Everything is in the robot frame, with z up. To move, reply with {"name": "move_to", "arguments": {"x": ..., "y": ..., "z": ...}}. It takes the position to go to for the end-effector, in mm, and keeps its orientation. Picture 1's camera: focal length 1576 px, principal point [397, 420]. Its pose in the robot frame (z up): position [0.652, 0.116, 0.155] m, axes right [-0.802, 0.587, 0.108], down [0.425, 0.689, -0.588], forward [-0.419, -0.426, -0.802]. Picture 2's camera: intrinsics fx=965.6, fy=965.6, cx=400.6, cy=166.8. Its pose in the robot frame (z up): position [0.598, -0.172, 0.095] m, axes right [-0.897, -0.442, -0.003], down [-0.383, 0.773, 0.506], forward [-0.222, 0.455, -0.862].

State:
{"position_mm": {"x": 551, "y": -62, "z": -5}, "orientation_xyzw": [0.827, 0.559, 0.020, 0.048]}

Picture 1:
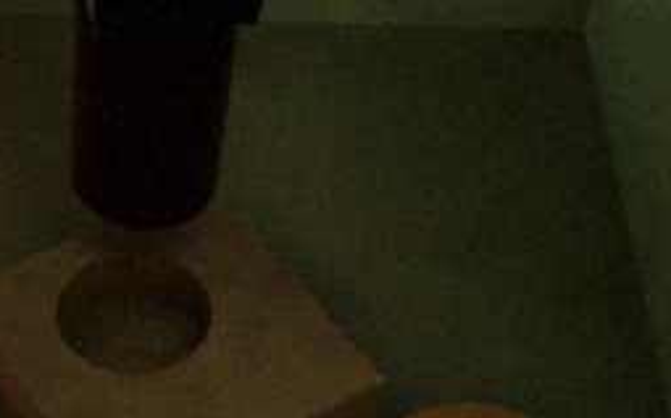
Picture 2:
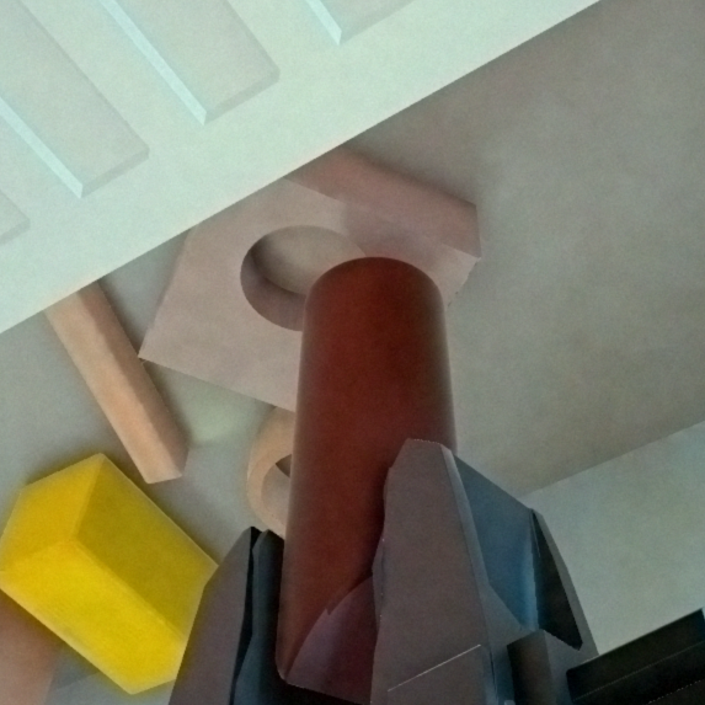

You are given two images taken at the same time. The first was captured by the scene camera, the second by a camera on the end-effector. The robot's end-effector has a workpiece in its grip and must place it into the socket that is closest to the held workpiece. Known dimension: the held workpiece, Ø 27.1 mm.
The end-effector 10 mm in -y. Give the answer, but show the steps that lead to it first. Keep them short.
Now at {"x": 551, "y": -62, "z": -5}
Move by {"x": 0, "y": -10, "z": 0}
x: 551 + 0 = 551
y: -62 - 10 = -72
z: -5 + 0 = -5
=> {"name": "move_to", "arguments": {"x": 551, "y": -72, "z": -5}}
